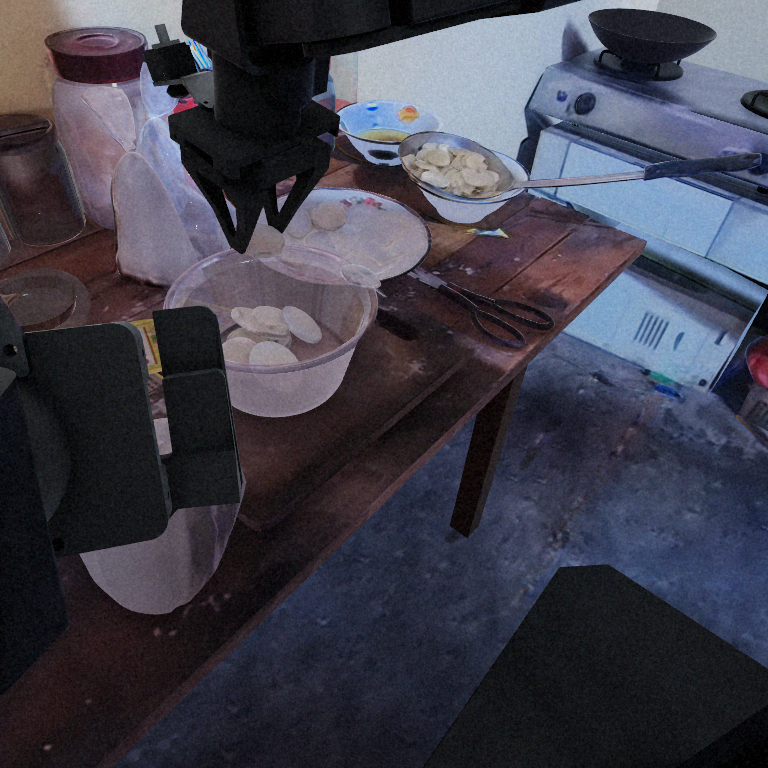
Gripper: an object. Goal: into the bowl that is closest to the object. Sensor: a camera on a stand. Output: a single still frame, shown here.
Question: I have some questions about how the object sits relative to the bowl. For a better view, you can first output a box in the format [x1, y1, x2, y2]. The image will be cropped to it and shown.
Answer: [100, 100, 470, 470]
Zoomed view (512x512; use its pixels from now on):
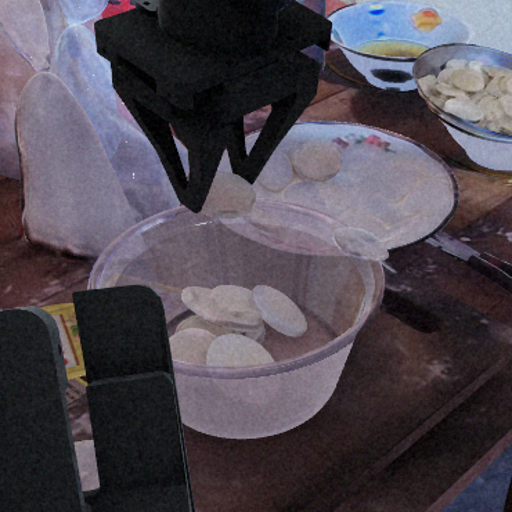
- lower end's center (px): [219, 197]
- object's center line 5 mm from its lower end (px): [220, 190]
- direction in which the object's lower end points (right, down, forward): [-0.23, 0.62, 0.75]
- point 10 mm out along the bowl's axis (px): [238, 260]
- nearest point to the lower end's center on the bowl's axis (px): [233, 203]
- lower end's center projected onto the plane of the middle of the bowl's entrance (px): [226, 267]
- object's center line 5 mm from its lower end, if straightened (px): [219, 189]
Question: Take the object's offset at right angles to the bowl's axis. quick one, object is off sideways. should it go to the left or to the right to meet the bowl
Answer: to the right
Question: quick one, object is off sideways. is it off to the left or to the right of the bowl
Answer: to the left
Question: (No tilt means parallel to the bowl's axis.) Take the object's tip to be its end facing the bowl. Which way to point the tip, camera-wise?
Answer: Toward the camera.
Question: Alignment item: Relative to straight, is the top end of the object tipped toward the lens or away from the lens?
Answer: The top end is tipped 8° toward the lens.
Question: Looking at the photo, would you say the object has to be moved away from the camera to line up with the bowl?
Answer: No
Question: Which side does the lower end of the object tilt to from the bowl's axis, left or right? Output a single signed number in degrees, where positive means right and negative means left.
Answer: -8
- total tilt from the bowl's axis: 11 degrees
